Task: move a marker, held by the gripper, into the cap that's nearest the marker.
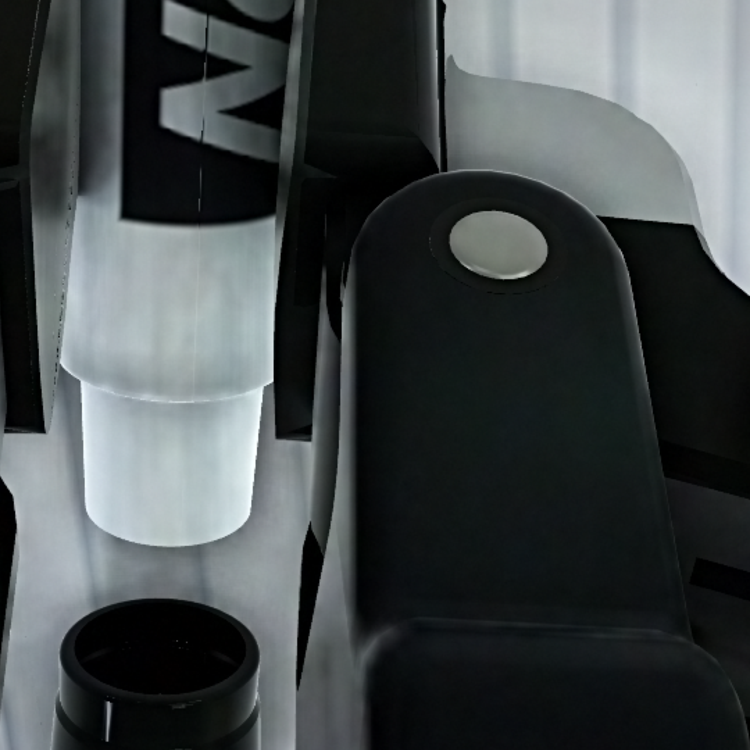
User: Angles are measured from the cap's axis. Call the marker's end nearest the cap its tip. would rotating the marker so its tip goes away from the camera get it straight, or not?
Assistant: no

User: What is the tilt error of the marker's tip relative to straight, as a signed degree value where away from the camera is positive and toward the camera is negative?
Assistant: +2°

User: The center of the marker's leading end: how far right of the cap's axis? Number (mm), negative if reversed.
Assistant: 0

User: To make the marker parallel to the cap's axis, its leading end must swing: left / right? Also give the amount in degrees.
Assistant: 0°

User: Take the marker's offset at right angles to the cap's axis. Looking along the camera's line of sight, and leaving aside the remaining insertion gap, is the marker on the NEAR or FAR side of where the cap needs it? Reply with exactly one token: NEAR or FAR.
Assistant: NEAR

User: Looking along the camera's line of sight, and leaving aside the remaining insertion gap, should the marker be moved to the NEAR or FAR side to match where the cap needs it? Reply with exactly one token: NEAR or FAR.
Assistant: FAR

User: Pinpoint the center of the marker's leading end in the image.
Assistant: (168, 504)

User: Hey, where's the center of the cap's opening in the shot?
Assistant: (160, 647)

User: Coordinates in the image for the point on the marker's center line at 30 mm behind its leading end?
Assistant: (182, 103)

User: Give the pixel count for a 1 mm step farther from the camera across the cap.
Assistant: 7.1

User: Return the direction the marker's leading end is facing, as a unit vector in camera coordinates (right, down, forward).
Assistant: [-0.06, 0.91, 0.40]

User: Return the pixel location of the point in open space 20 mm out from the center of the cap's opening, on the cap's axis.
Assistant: (170, 410)

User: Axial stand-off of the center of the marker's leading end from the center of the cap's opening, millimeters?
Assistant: 13 mm

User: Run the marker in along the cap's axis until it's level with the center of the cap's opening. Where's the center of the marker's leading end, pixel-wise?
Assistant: (162, 659)

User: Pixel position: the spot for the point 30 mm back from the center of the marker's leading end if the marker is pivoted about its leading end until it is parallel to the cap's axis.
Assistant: (185, 100)
